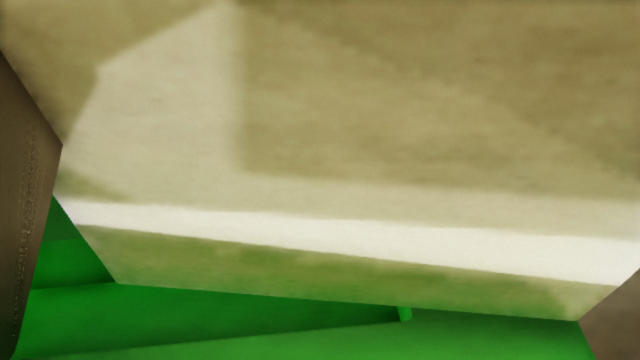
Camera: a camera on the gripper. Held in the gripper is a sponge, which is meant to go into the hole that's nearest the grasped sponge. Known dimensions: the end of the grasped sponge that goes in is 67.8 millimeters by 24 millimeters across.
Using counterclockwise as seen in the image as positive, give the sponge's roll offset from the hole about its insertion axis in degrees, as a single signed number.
-10
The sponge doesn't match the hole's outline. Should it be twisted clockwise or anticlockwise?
anticlockwise
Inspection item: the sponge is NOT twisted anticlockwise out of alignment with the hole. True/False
True
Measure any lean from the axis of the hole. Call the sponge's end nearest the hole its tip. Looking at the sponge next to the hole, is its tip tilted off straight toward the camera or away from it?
Its tip is tilted off away from the camera.
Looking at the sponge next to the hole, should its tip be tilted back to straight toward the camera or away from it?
Its tip should be tilted back toward the camera.
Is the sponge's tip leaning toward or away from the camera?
It's leaning away from the camera.
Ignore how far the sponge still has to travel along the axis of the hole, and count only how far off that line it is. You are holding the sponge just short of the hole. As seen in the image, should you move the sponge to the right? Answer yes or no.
No
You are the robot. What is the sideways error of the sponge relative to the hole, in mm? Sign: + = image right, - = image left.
+26.5 mm
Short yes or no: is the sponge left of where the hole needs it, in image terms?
No
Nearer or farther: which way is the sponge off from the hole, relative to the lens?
Nearer
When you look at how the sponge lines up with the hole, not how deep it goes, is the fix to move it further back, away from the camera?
Yes
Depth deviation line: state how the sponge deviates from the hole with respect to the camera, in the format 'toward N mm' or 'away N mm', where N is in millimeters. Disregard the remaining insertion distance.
toward 6.4 mm
